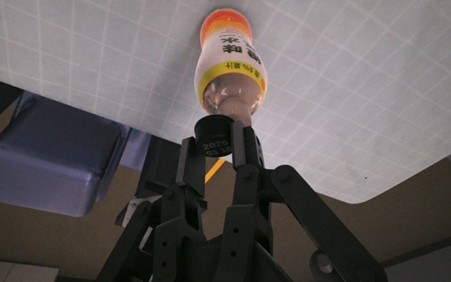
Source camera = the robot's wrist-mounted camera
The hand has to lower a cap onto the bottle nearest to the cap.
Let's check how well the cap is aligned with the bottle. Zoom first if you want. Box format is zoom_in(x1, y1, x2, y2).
zoom_in(150, 40, 290, 180)
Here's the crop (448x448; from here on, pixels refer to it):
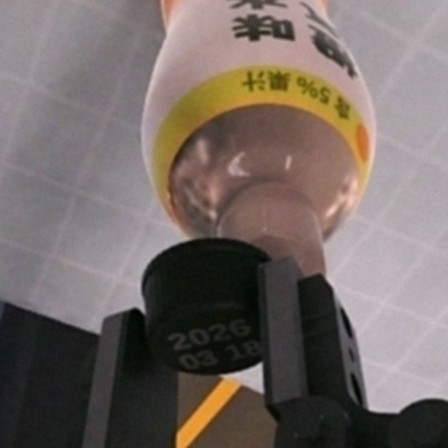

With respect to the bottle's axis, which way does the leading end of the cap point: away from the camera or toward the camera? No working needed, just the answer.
toward

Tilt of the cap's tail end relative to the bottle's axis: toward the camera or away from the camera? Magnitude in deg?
12° away

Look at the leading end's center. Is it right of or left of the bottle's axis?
left

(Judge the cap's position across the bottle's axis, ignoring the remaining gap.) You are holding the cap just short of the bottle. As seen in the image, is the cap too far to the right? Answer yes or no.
No

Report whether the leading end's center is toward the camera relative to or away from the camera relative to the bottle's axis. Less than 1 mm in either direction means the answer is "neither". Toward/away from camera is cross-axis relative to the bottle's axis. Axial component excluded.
toward
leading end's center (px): (210, 281)
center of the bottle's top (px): (272, 277)
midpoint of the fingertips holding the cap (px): (215, 333)
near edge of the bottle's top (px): (271, 234)
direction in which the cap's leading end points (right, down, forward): [-0.08, -0.82, 0.56]
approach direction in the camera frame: [-0.04, -0.70, 0.72]
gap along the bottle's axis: 6 mm
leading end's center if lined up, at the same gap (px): (274, 294)
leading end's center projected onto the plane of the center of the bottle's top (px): (210, 264)
